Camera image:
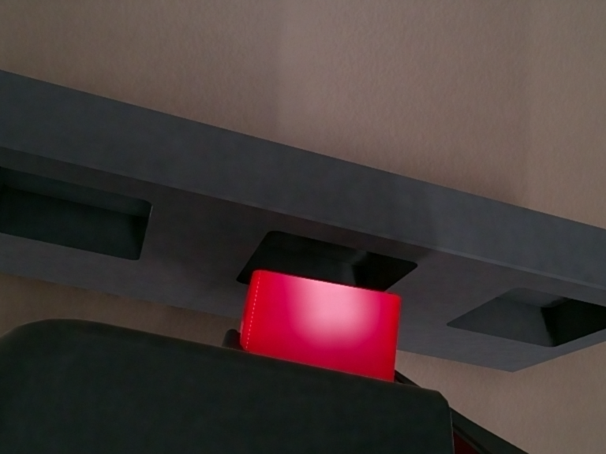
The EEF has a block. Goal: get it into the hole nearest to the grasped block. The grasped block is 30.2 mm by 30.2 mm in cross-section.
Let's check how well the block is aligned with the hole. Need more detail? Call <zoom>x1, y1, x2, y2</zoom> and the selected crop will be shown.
<zoom>160, 130, 460, 430</zoom>
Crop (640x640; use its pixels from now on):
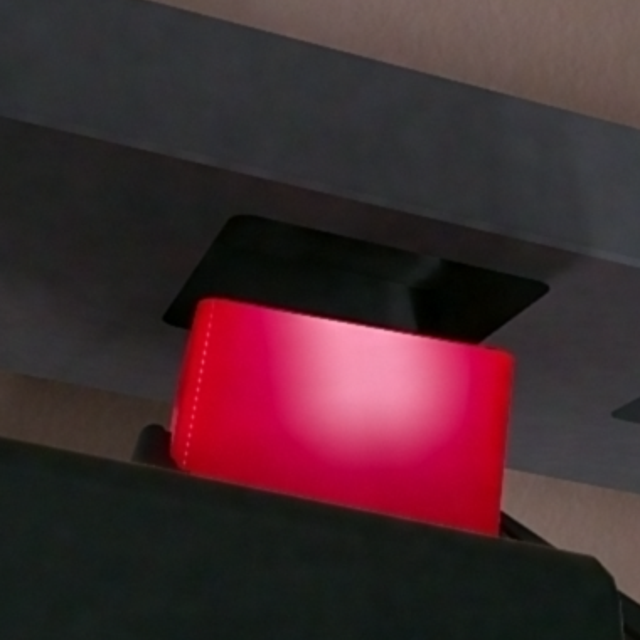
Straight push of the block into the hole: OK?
Not yet. Swing the block's tail end 2 degrees to the right and 3 degrees toward the viewer, pivoting on its leading end. Turn it 9 degrees clockwise, as seen from its tail end. Then slide it straight in.
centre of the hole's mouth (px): [343, 305]
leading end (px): [334, 366]
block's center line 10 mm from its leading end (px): [321, 461]
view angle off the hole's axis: 68 degrees
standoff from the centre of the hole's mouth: 6.8 mm
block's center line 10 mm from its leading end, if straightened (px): [324, 461]
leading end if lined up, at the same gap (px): [337, 366]
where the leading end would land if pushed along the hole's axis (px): [340, 305]
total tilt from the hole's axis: 3 degrees
